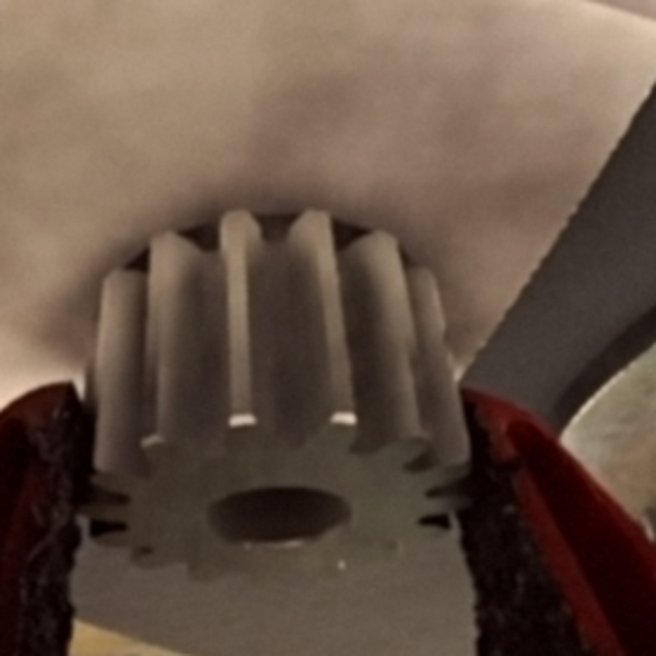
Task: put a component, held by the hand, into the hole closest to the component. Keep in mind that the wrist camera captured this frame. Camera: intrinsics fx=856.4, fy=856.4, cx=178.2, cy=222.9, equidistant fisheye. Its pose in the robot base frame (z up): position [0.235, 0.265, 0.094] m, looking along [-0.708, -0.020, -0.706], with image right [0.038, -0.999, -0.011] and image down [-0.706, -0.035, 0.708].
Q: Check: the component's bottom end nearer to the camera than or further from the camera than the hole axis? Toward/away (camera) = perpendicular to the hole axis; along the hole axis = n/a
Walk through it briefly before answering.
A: Leading end at (266, 329), hole at (266, 334)
Gap along the axis ≈ 2.6 mm
Pushed straight in, it lands at (265, 312)
Its miss has a component of 22.1 px nearer to the camera
Scale that way ≈ 4.91 px/mm
Offset = 22.1 / 4.91 = 4.5 mm
Final answer: Nearer
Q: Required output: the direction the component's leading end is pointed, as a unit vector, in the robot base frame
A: [0.02, 0.00, -1.00]
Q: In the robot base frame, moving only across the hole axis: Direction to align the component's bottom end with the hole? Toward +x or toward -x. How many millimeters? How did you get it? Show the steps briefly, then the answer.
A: Move to the right ≈ -0.1 mm, along [0.16, -0.99, 0.00]
Move further from the camera ≈ 4.5 mm, along [-0.99, -0.16, 0.00]
x: -0.1 × 0.16 + 4.5 × -0.99 = -4.5 mm
Final answer: -x, 4.5 mm
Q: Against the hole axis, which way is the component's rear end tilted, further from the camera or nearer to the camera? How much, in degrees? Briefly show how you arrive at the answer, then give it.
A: If it were straight, the component would be seen about 52° from end-on
It's seen about 53° from end-on
Its rear end leans 53 - 52 = 1° further from the camera, so its leading end points nearer to the camera
Final answer: Further, 1°
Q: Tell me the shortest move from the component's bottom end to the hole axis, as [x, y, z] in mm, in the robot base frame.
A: [-4.5, -0.7, 0.0]
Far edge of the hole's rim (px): (272, 423)
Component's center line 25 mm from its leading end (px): (276, 518)
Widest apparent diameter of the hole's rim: 340 px
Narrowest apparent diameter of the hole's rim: 210 px
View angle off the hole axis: 53°
